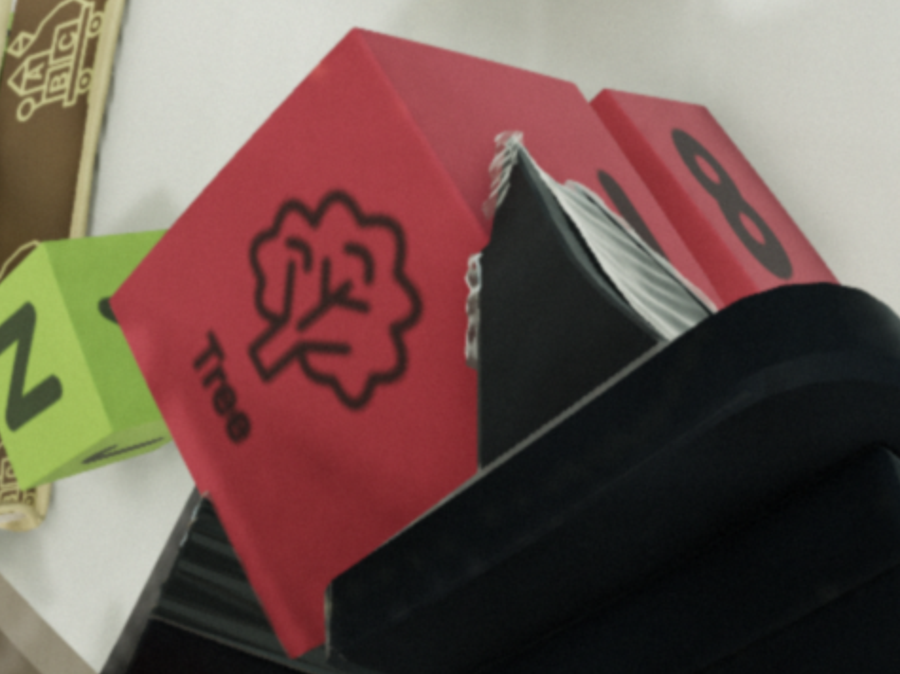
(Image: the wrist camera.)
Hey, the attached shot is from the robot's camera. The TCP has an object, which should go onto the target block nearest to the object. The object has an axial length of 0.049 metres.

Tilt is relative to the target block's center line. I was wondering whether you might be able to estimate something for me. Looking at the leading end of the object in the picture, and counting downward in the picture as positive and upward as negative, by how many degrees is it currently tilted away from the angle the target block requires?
+3°
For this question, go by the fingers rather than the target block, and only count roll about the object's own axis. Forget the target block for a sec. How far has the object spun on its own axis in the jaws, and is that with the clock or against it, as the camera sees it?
2 degrees with the clock
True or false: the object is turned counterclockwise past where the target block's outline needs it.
False
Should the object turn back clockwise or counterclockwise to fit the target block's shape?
counterclockwise
